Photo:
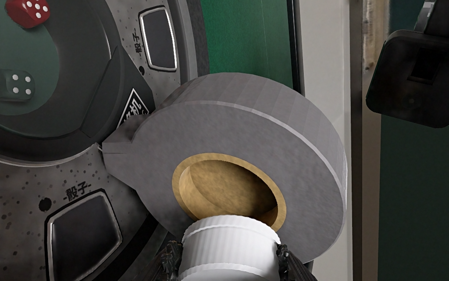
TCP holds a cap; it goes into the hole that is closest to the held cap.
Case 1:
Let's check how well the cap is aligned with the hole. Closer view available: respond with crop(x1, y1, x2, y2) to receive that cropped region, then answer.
crop(120, 41, 360, 281)
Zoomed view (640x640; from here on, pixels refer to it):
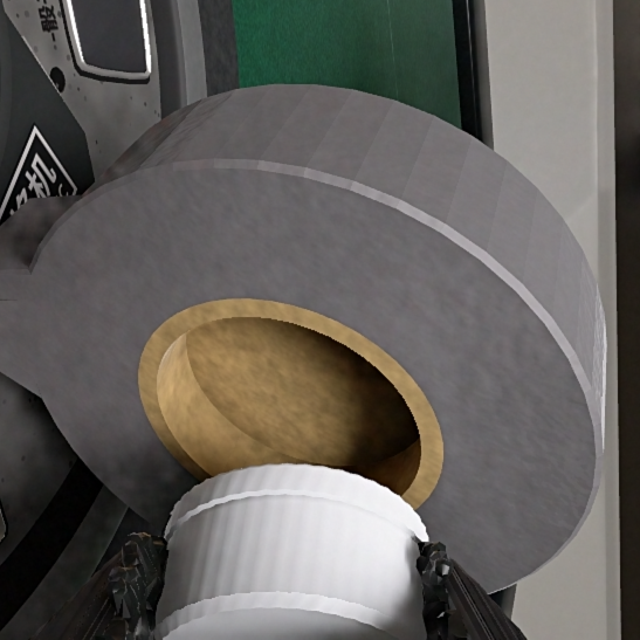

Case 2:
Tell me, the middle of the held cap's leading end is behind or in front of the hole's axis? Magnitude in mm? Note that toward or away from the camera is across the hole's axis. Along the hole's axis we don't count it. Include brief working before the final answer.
Leading end at (296, 539), hole at (283, 426)
Gap along the axis ≈ 9.2 mm
Pushed straight in, it lands at (318, 480)
Its miss has a component of 35.9 px away from the viewer
Scale that way ≈ 5.03 px/mm
Offset = 35.9 / 5.03 = 7.1 mm
Final answer: 7.1 mm behind

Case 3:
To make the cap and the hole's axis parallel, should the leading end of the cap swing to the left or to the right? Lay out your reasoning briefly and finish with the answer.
Leading end at (296, 539)
10 mm back along its center line: (292, 621)
If it were straight, that would be at (269, 613)
The difference has a component of 24.2 px to the right
At about 9.18 px/mm, that's 24.2 / 9.18 = 2.6 mm
Its back end leans asin(2.6 / 10) = 15° that way, so its leading end points to the left
Final answer: right
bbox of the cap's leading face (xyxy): [167, 461, 428, 602]
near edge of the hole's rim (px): (317, 331)
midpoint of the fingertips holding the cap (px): (288, 586)
